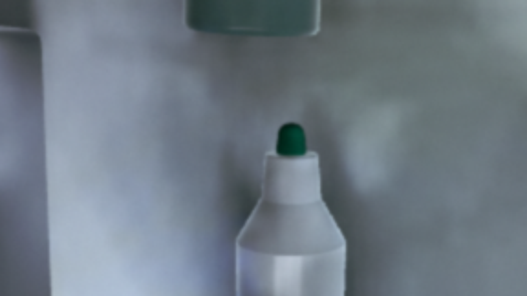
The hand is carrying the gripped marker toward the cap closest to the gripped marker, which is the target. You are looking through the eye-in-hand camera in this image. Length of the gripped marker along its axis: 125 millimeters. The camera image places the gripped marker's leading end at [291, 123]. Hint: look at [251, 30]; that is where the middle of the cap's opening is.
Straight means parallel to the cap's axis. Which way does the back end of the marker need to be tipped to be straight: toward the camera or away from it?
The back end needs to be tipped away from the camera.

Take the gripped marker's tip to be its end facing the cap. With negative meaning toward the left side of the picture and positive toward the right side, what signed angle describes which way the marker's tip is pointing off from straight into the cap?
-2°

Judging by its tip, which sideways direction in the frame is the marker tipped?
Left
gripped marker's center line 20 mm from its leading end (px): [290, 267]
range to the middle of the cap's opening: 11.3 cm
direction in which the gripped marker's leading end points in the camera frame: [0.02, -0.96, -0.29]
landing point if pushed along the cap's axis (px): [294, 32]
